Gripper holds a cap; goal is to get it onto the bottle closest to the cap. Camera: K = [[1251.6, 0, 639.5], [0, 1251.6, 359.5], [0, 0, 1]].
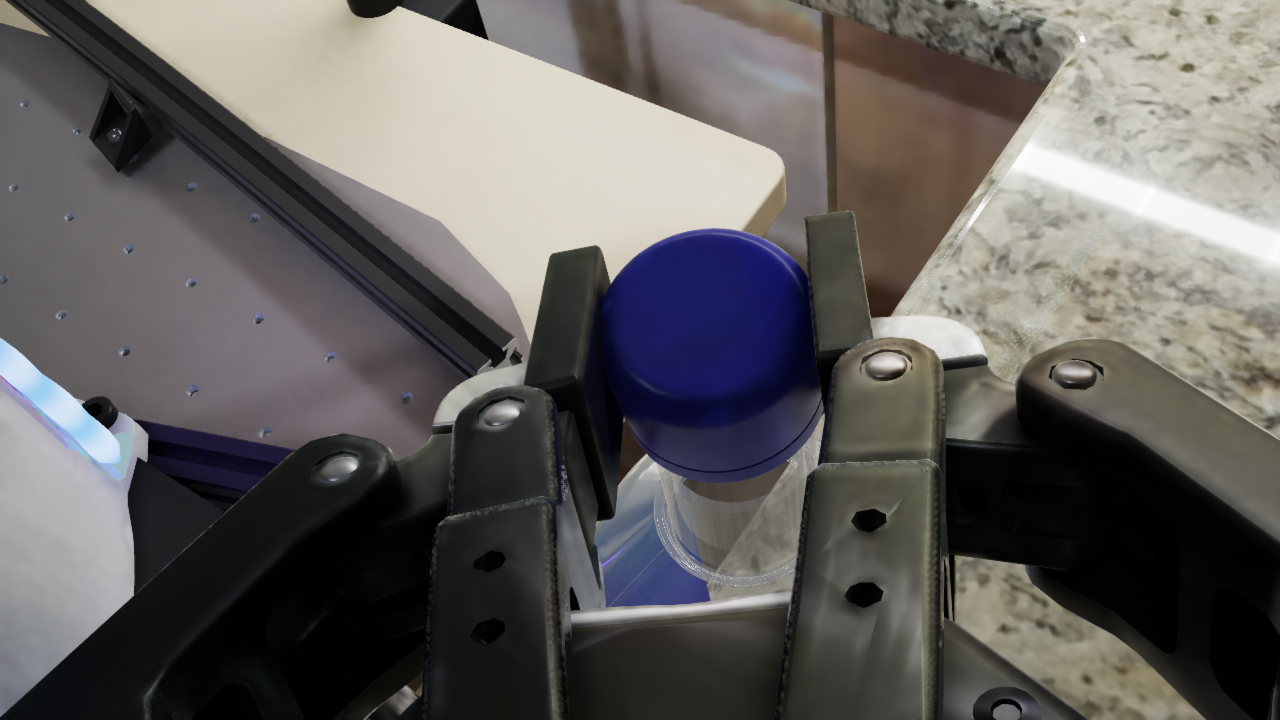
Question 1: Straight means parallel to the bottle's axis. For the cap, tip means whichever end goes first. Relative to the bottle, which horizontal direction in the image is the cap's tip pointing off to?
Right
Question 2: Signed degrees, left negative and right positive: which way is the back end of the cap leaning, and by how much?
-3°
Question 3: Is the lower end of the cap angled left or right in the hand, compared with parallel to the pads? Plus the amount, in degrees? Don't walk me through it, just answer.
0°
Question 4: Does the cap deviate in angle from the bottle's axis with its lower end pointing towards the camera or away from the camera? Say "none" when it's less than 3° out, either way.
away
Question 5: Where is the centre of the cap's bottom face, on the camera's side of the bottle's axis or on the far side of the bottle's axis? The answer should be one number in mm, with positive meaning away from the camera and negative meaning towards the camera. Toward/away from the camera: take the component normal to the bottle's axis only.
0.3
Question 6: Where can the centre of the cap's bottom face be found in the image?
(723, 389)
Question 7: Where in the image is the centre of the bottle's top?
(734, 440)
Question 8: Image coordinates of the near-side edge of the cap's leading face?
(739, 482)
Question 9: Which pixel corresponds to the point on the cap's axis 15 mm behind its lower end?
(710, 339)
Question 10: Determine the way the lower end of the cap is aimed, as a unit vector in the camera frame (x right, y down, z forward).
[0.18, 0.47, 0.86]
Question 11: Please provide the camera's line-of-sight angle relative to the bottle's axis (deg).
31
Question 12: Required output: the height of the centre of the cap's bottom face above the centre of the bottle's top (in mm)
14.4
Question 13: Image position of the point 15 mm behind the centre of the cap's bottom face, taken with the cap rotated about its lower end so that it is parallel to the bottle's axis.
(714, 330)
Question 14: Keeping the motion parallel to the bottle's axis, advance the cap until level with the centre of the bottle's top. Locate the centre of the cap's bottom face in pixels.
(732, 439)
